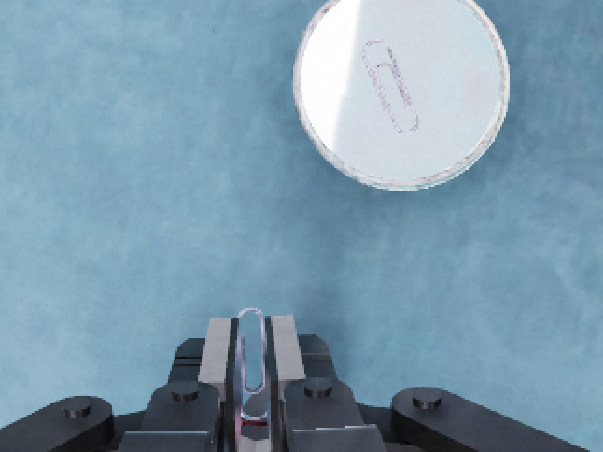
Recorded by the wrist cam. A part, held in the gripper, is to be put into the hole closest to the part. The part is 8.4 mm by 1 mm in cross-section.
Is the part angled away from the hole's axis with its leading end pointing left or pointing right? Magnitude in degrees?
0°
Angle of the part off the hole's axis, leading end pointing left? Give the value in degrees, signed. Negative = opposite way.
0
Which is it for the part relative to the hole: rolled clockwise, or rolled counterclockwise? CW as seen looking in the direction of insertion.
Counterclockwise
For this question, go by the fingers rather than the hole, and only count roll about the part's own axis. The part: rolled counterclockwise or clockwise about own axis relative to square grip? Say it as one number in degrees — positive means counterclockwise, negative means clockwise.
14
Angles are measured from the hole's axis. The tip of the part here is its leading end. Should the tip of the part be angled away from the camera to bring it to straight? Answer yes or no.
yes
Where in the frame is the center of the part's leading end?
(255, 420)
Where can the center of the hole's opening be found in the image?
(262, 423)
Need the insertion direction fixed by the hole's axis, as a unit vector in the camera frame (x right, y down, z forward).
[0.04, 0.97, 0.23]
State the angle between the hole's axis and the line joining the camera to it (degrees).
61°
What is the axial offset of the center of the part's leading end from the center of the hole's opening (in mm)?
1 mm
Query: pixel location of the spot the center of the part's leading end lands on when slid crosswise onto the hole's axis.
(262, 419)
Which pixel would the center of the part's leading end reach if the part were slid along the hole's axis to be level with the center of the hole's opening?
(255, 424)
